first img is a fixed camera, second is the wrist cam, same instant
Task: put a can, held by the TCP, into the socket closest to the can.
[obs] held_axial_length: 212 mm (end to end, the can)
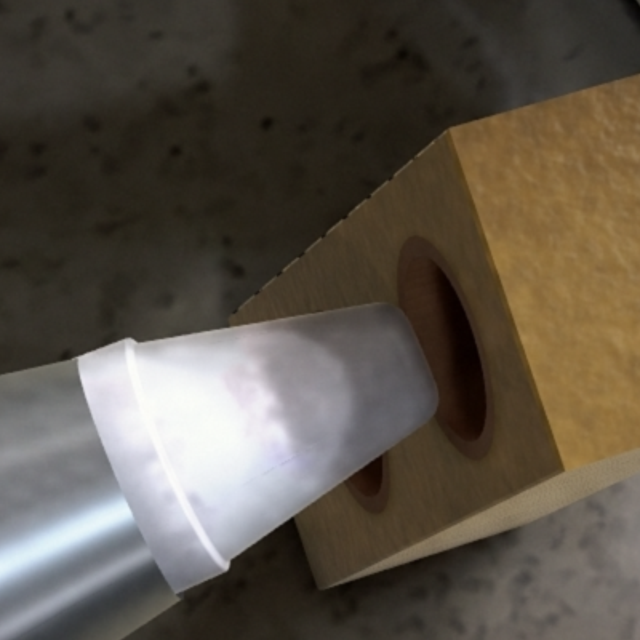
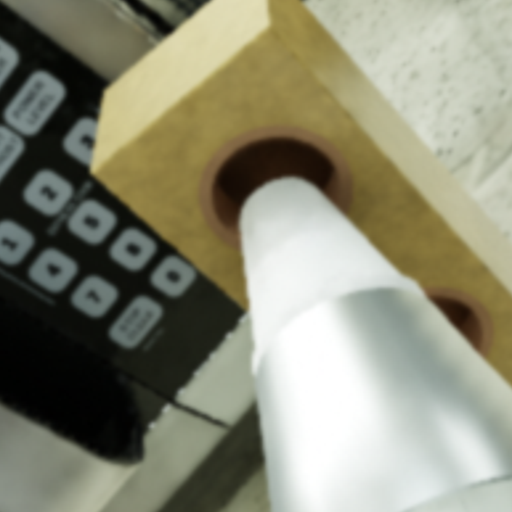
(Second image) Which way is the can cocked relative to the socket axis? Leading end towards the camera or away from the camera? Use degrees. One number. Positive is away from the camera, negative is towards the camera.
-14

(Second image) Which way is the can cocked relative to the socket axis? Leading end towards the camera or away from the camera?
towards

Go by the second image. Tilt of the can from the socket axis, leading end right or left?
left

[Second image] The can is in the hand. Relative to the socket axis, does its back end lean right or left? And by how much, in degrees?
right, 15 degrees
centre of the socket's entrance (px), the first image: [444, 348]
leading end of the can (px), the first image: [423, 354]
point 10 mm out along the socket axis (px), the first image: [381, 367]
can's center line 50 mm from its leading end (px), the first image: [99, 487]
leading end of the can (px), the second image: [277, 203]
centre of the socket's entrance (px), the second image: [276, 193]
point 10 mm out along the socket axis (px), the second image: [278, 218]
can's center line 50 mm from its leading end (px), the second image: [360, 381]
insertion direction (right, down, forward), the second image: [-0.10, -0.63, 0.77]
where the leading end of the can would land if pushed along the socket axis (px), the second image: [277, 195]
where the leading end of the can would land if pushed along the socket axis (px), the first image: [443, 347]

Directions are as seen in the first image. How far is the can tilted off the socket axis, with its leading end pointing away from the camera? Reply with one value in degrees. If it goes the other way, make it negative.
-19

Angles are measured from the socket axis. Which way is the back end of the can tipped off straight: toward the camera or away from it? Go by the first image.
The back end is tipped away from the camera.
